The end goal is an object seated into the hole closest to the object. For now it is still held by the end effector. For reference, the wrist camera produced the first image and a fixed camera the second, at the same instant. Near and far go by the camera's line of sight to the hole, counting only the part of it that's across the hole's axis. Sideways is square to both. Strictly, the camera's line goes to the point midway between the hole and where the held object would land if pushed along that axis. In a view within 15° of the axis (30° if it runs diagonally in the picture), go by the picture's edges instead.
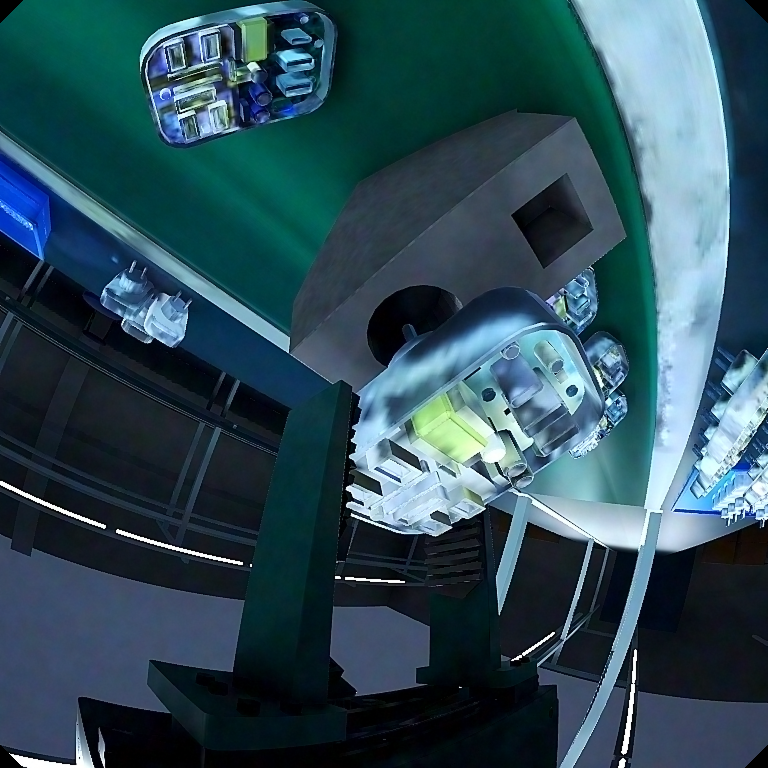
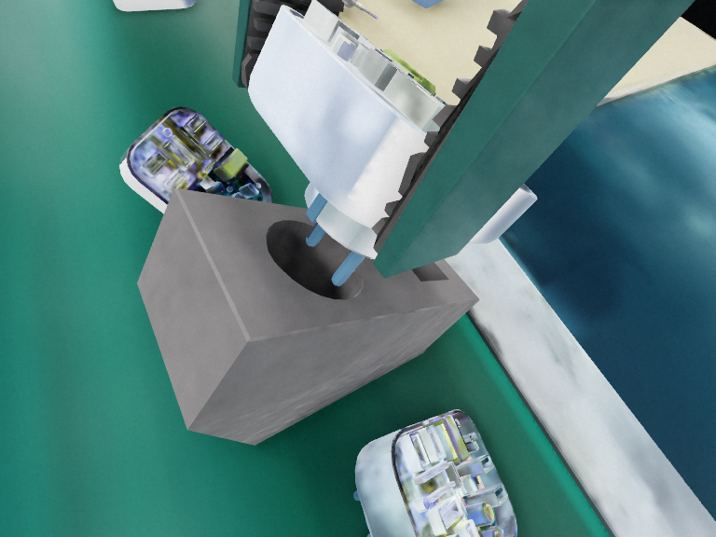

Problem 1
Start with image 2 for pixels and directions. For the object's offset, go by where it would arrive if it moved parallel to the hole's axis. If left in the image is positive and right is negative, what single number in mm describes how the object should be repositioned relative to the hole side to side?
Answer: +2.4 mm
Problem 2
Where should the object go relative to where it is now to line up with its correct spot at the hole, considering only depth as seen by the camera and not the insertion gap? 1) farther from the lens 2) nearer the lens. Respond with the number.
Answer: 1
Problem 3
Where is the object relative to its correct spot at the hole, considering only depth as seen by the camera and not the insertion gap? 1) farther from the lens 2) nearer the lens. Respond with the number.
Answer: 2
